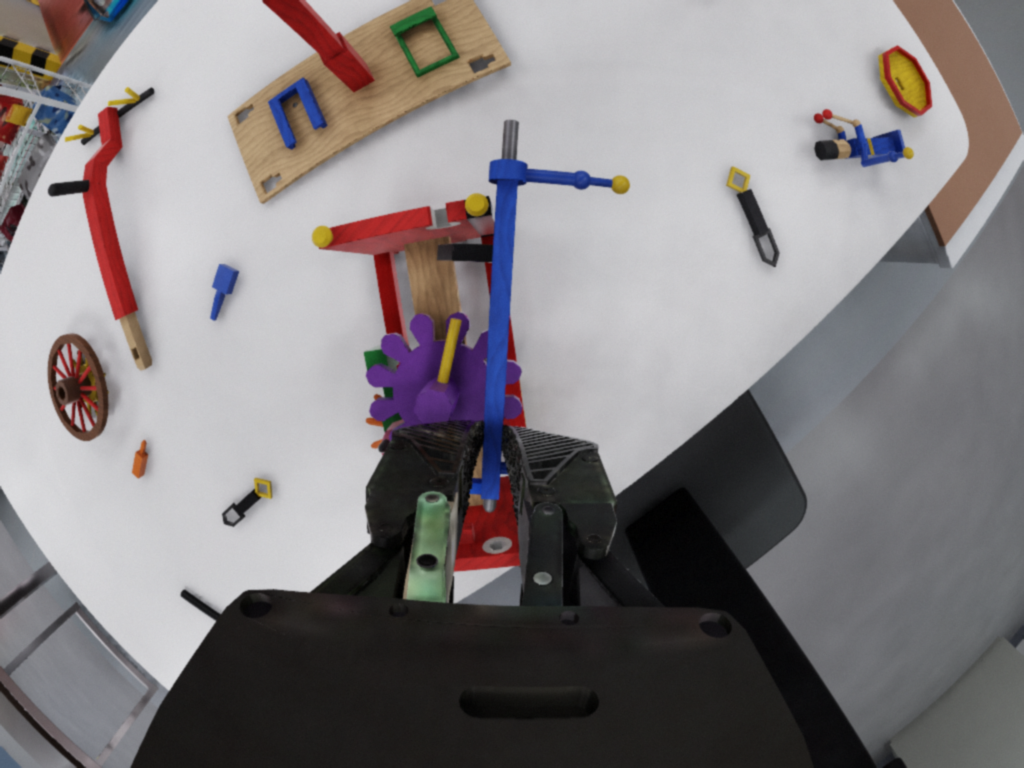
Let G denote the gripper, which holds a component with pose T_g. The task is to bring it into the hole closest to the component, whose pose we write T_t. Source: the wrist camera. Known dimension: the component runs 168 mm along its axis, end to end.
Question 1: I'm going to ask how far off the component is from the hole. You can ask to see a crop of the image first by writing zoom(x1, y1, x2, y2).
zoom(420, 430, 560, 570)
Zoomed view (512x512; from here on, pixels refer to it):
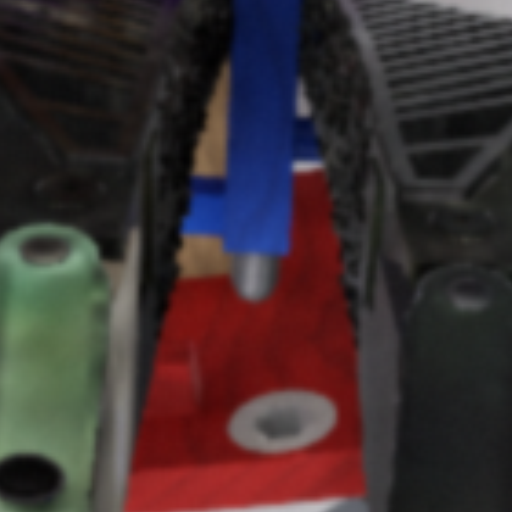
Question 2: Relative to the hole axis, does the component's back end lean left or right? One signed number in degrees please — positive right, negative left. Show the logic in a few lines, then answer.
Leading end at [254, 294]
30 mm back along its center line: [264, 76]
If it were straight, that would be at [214, 77]
The difference has a component of 49.7 px right
At about 8.47 px/mm, that's 49.7 / 8.47 = 5.9 mm
Its back end leans asin(5.9 / 30) = 11° that way, so its leading end points left
Answer: 11
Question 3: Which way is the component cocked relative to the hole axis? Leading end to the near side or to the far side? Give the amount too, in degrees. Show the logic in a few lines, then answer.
If it were straight, the component would be seen about 61° from end-on
It's seen about 59° from end-on
Its back end leans 61 - 59 = 2° to the near side, so its leading end points to the far side
Answer: Far side, 2 deg
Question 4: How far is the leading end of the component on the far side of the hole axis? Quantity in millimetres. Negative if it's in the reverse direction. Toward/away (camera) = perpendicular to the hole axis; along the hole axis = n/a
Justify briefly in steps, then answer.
Leading end at [254, 294], hole at [282, 422]
Gap along the axis ≈ 25.7 mm
Pushed straight in, it lands at [285, 458]
Its miss has a component of 35.7 px to the near side
Scale that way ≈ 4.15 px/mm
Offset = 35.7 / 4.15 = 8.6 mm
Answer: -8.6
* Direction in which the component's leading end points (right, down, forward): [-0.06, 0.97, 0.25]
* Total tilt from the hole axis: 11 deg
